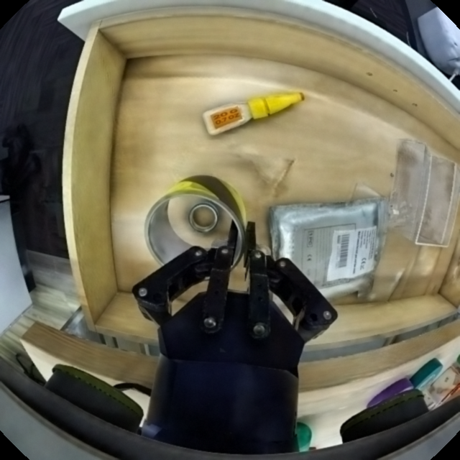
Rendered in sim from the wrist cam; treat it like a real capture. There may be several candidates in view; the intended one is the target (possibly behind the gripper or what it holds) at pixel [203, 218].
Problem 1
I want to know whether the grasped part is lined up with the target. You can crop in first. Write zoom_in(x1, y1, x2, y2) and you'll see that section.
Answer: zoom_in(170, 140, 300, 270)
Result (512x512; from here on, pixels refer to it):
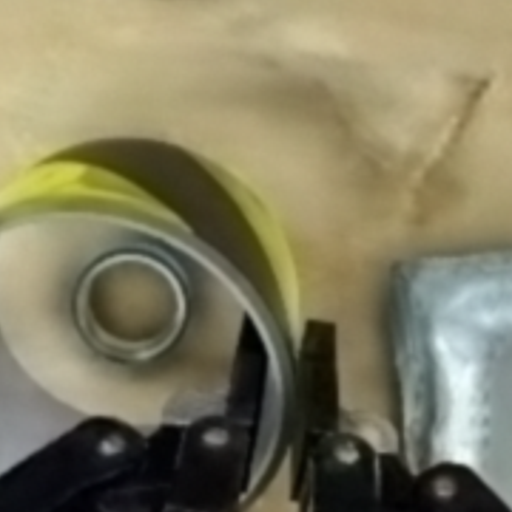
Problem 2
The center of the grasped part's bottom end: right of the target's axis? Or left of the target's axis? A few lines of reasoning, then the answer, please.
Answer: Leading end at (131, 298), target at (130, 307)
Gap along the axis ≈ 19.6 mm
Pushed straight on, it lands at (137, 283)
Its miss has a component of 7.8 px right
Scale that way ≈ 3.49 px/mm
Offset = 7.8 / 3.49 = 2.2 mm
Answer: Right
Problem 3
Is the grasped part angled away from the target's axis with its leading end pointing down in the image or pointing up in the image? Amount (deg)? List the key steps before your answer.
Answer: Leading end at (131, 298)
50 mm back along its center line: (88, 393)
If it were straight, that would be at (110, 351)
The difference has a component of 43.1 px down in the image
At about 4.61 px/mm, that's 43.1 / 4.61 = 9.3 mm
Its tail end leans asin(9.3 / 50) = 11° that way, so its leading end points up in the image
Answer: Up, 11 deg
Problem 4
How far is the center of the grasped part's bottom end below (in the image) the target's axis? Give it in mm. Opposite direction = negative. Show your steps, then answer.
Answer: Leading end at (131, 298), target at (130, 307)
Gap along the axis ≈ 19.6 mm
Pushed straight on, it lands at (137, 283)
Its miss has a component of 24.0 px up in the image
Scale that way ≈ 3.41 px/mm
Offset = 24.0 / 3.41 = 7.0 mm
Answer: -7.0
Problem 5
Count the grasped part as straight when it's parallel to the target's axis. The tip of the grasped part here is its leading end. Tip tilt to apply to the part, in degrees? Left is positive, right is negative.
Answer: +6°
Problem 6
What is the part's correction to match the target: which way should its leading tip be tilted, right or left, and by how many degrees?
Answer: Left, 6 degrees
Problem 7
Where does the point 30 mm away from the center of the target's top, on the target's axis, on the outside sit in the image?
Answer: (120, 334)
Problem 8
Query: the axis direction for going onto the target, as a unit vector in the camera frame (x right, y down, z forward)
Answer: [-0.03, -0.28, 0.96]
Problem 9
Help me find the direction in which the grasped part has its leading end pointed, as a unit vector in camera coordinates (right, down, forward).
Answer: [0.07, -0.46, 0.89]
